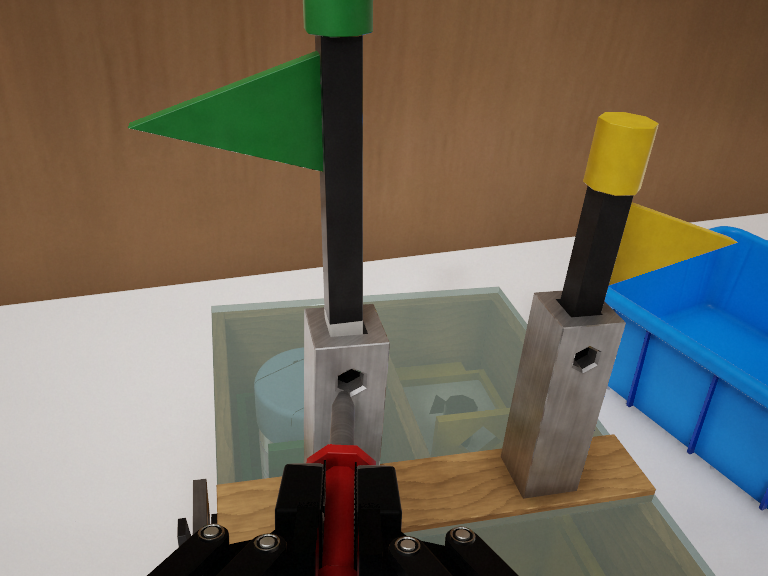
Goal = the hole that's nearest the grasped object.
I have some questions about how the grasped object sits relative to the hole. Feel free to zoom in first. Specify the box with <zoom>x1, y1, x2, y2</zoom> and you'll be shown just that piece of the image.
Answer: <zoom>270, 350, 430, 510</zoom>
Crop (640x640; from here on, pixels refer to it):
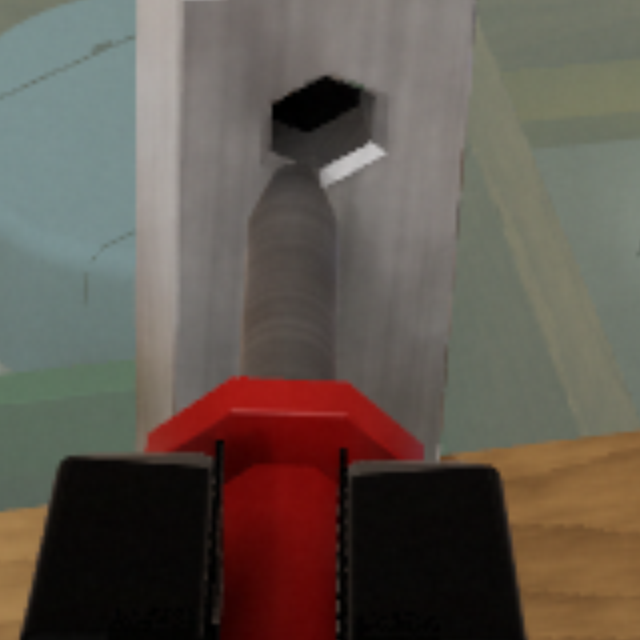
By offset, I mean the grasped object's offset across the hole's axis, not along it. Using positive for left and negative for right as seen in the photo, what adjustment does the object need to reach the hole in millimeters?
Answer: -3 mm
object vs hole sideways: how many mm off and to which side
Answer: 3 mm, left
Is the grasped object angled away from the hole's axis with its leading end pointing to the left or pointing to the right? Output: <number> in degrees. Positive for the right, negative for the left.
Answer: 12
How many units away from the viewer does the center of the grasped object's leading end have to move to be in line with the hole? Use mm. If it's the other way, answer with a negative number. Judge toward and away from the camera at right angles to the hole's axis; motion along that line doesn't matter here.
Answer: -3
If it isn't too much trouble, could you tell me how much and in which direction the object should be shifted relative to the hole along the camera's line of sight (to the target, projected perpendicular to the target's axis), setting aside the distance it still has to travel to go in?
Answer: 3 mm toward the camera
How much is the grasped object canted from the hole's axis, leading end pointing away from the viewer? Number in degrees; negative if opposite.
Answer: 3
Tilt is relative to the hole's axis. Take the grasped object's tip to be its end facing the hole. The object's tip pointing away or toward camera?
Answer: away
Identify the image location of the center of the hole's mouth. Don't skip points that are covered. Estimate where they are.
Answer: [324, 129]
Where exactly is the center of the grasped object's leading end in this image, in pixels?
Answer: [295, 180]
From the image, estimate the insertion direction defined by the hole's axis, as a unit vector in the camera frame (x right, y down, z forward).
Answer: [-0.23, -0.50, 0.83]
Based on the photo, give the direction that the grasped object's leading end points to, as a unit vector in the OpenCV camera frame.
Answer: [-0.03, -0.51, 0.86]
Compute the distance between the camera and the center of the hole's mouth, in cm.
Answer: 18.2 cm
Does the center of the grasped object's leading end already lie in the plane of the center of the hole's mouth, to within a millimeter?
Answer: Yes
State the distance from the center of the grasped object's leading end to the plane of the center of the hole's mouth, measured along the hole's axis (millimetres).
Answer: 1 mm
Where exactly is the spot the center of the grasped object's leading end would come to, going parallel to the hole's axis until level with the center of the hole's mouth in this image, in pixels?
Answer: [292, 171]
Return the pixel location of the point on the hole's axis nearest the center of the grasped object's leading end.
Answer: [326, 138]
